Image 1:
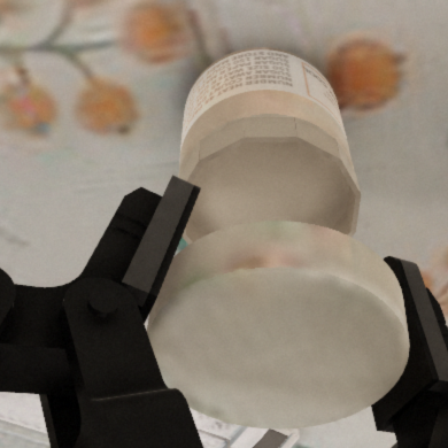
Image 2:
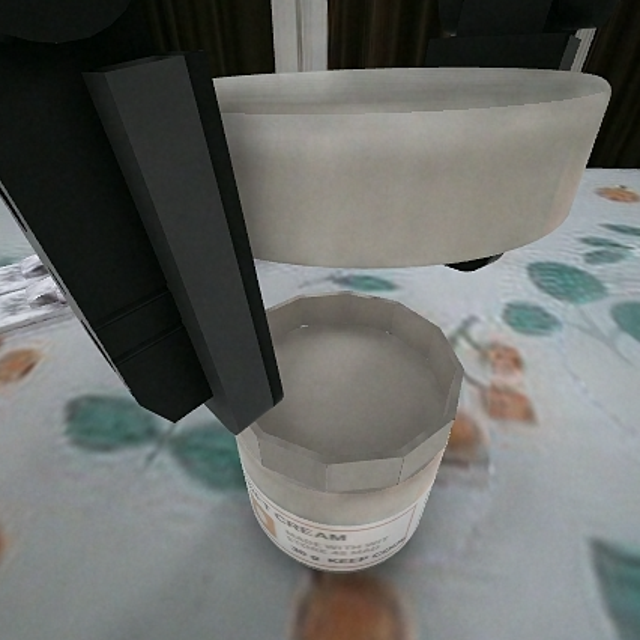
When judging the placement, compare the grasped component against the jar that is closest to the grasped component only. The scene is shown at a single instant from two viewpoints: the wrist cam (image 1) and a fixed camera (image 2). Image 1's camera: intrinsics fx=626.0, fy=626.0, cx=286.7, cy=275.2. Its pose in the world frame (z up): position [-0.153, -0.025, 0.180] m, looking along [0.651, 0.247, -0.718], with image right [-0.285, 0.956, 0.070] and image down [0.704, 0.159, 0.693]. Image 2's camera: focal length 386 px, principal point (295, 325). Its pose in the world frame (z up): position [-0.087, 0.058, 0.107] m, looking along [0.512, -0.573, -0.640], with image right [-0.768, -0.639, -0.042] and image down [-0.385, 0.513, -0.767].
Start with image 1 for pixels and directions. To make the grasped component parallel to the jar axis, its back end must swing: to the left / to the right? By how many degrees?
4° right
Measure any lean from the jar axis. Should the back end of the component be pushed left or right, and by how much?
Right, 4°
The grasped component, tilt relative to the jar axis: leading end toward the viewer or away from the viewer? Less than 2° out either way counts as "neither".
neither
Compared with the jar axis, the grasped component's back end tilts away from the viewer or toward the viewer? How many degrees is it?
1° away
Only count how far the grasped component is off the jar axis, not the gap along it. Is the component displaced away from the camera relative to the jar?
No
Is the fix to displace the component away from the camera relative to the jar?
Yes
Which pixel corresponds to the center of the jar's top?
(269, 215)
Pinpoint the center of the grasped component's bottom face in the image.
(278, 314)
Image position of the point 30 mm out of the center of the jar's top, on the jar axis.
(275, 297)
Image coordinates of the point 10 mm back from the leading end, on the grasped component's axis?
(277, 350)
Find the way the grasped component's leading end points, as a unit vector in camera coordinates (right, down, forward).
[0.00, -0.71, 0.70]
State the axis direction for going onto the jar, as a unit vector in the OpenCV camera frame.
[-0.07, -0.69, 0.72]
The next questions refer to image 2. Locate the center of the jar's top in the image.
(339, 357)
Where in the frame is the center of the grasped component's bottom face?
(351, 183)
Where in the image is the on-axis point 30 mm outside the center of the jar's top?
(345, 221)
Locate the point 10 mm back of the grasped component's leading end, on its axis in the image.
(355, 105)
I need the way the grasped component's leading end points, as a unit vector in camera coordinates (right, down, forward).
[0.03, 0.81, 0.58]
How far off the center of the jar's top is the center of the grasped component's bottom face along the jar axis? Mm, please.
36.1 mm
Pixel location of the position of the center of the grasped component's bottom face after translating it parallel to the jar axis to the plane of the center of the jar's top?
(342, 358)
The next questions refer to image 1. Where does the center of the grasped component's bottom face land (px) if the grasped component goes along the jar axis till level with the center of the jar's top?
(270, 213)
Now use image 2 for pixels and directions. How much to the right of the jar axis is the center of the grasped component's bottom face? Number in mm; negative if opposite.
0.6
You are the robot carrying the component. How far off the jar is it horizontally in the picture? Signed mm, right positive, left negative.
+0.6 mm
